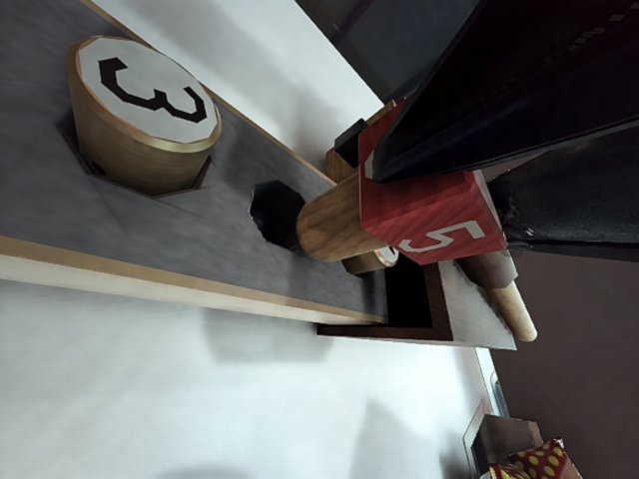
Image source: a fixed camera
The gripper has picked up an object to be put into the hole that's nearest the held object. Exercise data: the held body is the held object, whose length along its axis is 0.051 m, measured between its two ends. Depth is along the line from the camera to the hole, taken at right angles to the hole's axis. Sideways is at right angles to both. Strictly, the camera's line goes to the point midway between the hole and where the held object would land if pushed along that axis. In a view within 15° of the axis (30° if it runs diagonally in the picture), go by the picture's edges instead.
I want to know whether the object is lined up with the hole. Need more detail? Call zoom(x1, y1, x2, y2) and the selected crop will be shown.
zoom(150, 30, 520, 400)
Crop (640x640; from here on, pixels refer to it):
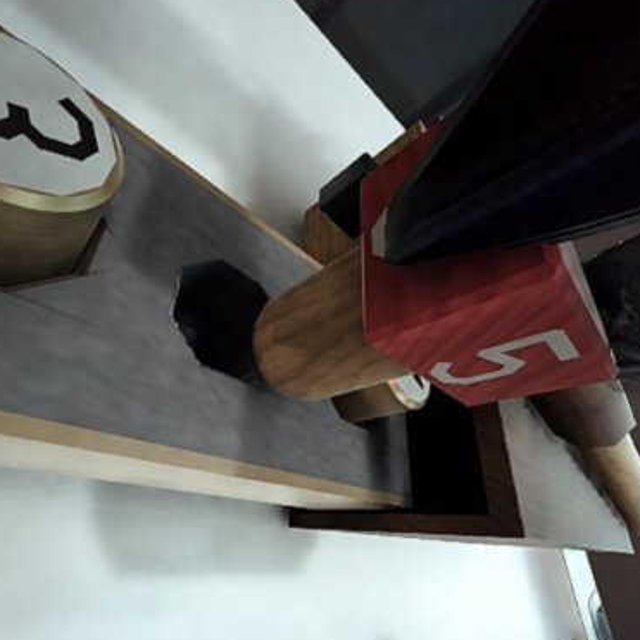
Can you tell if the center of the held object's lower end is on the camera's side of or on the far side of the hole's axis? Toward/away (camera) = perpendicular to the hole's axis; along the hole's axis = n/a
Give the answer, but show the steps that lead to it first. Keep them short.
Leading end at (289, 351), hole at (234, 317)
Gap along the axis ≈ 7.4 mm
Pushed straight in, it lands at (268, 361)
Its miss has a component of 8.7 px away from the camera
Scale that way ≈ 3.14 px/mm
Offset = 8.7 / 3.14 = 2.8 mm
Answer: Far side
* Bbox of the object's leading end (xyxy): [249, 305, 322, 400]
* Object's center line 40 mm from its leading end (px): (474, 272)
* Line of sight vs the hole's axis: 43°
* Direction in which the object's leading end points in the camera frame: [-0.69, 0.27, 0.67]
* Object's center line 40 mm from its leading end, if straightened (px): (473, 270)
